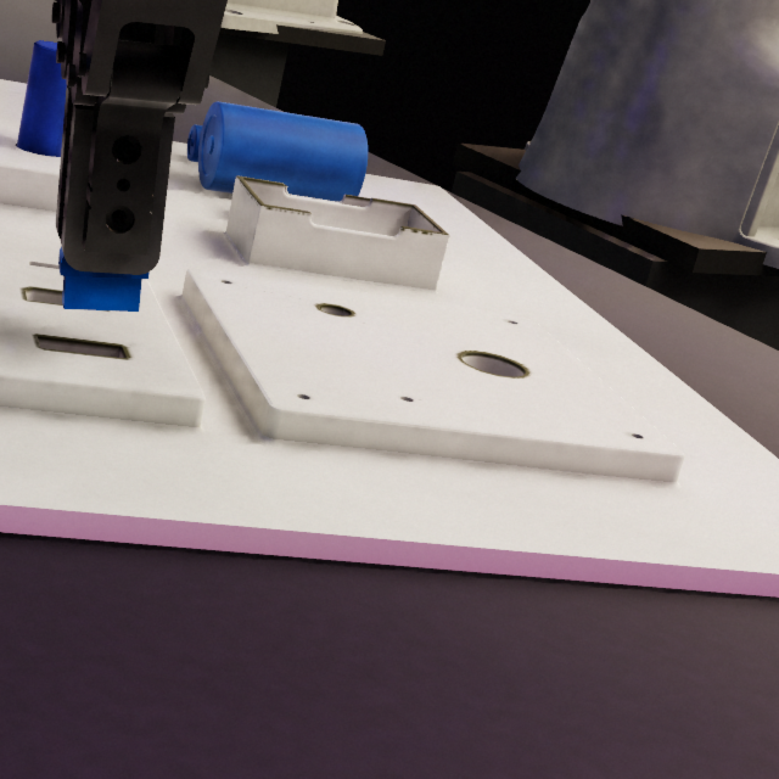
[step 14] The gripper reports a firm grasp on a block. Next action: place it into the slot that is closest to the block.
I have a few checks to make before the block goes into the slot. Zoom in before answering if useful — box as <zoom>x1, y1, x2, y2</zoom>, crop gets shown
<zoom>0, 230, 190, 420</zoom>
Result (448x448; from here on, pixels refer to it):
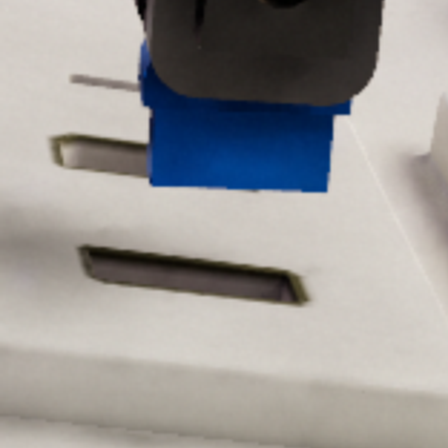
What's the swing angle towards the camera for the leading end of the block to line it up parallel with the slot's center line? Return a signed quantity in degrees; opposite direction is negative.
+1
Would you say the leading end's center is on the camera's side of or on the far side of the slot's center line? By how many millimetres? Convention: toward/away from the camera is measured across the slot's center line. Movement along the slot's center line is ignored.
3.4 mm to the far side
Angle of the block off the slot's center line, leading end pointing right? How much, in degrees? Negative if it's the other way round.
+5
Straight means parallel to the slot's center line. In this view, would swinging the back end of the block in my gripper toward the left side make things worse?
Yes
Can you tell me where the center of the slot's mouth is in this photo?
(193, 275)
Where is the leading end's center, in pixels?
(236, 179)
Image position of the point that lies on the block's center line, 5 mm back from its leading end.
(240, 132)
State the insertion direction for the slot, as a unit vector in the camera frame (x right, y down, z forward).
[-0.22, 0.93, 0.30]
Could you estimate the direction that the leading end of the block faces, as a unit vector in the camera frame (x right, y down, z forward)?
[-0.14, 0.93, 0.34]
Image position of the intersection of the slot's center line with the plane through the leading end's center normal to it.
(210, 184)
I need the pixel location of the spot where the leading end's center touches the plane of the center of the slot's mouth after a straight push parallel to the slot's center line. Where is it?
(220, 269)
